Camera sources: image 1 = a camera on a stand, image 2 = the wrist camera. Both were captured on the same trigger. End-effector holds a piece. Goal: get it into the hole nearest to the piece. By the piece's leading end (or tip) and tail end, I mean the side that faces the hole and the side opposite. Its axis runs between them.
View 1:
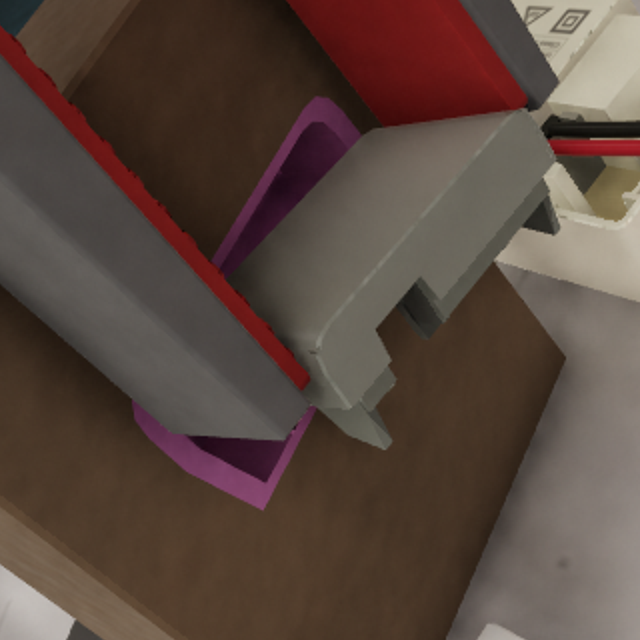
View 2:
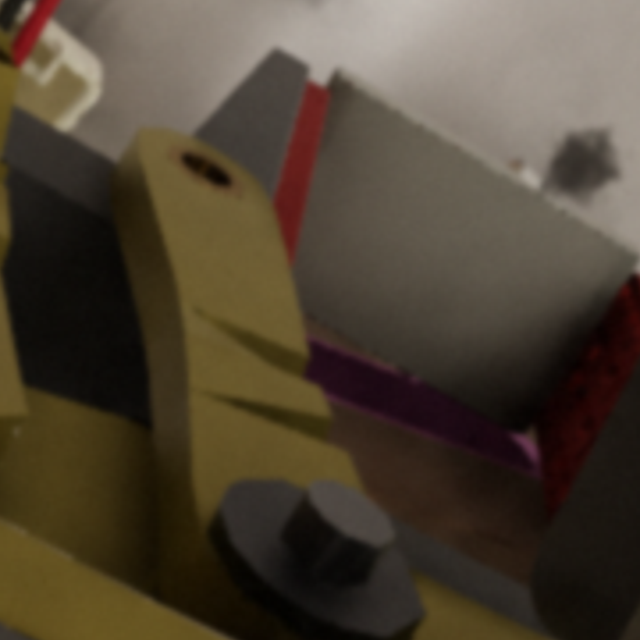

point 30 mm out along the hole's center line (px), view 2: [466, 152]
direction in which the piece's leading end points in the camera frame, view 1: [-0.64, -0.01, 0.77]
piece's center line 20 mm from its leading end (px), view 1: [432, 277]
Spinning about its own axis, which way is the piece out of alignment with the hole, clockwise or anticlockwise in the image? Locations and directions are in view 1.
It's out clockwise.
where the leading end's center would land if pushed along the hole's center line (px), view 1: [278, 278]
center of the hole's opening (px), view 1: [287, 299]
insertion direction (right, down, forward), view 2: [-0.42, 0.89, 0.15]
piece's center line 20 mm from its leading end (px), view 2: [468, 190]
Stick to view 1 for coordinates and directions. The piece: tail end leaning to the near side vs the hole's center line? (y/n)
yes
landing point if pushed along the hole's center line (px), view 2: [354, 385]
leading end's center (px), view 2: [377, 334]
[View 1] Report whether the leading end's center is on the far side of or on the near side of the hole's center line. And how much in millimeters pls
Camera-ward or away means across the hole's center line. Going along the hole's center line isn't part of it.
near side, 1.4 mm
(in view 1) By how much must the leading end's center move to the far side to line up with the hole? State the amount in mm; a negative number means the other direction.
1.4
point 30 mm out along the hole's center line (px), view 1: [480, 296]
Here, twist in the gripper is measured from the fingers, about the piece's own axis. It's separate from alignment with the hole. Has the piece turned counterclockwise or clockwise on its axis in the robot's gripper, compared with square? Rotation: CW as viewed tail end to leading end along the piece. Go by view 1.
clockwise
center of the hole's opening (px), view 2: [358, 381]
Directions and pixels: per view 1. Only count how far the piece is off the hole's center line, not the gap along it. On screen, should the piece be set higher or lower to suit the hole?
lower
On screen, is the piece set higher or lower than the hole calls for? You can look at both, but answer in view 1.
higher
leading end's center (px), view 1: [317, 277]
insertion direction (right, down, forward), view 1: [-0.73, 0.01, 0.68]
